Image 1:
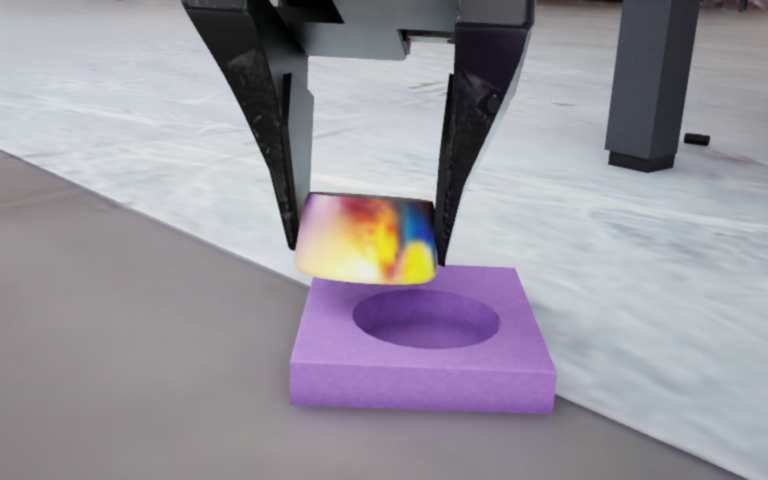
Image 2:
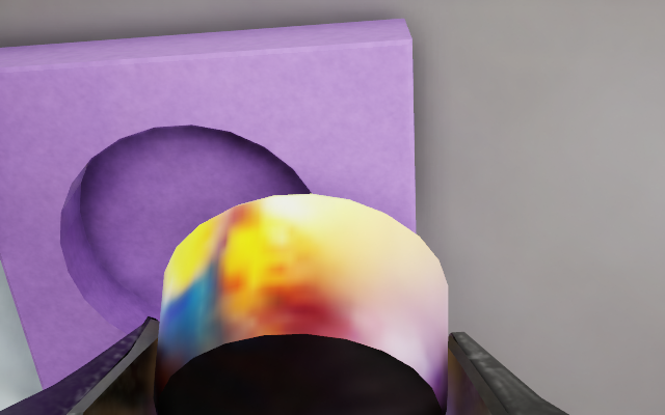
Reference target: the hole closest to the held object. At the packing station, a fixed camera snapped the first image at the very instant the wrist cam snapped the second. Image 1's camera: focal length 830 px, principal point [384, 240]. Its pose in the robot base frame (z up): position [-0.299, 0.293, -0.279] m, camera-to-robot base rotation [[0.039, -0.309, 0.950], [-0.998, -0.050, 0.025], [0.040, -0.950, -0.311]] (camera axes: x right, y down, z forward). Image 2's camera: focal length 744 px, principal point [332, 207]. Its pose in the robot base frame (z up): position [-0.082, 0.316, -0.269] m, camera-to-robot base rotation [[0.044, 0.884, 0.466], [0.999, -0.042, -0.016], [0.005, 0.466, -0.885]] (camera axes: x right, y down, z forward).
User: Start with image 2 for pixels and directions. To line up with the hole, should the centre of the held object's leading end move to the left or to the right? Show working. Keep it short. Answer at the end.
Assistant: Leading end at [306, 293], hole at [195, 249]
Gap along the axis ≈ 15.8 mm
Pushed straight in, it lands at [308, 252]
Its miss has a component of 111.7 px to the right
Scale that way ≈ 4.6 px/mm
Offset = 111.7 / 4.6 = 24.3 mm
Answer: left
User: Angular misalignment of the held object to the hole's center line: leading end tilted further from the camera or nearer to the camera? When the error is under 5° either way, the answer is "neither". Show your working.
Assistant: Leading end at [306, 293]
20 mm back along its center line: [302, 375]
If it were straight, that would be at [303, 357]
The difference has a component of 20.1 px further from the camera
At about 4.44 px/mm, that's 20.1 / 4.44 = 4.5 mm
Its back end leans asin(4.5 / 20) = 13° that way, so its leading end points nearer to the camera
Answer: nearer
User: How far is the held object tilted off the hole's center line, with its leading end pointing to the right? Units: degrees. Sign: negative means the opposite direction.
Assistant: -2
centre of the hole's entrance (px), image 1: [426, 316]
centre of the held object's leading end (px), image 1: [365, 273]
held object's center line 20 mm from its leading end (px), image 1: [368, 222]
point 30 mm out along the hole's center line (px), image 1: [430, 243]
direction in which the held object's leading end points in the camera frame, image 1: [-0.07, 0.99, 0.09]
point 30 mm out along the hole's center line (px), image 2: [169, 334]
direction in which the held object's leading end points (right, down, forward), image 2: [0.01, -0.66, 0.75]
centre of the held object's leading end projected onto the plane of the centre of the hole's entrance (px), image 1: [363, 311]
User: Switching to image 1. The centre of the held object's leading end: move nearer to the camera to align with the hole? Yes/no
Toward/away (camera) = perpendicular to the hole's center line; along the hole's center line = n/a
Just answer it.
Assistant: yes
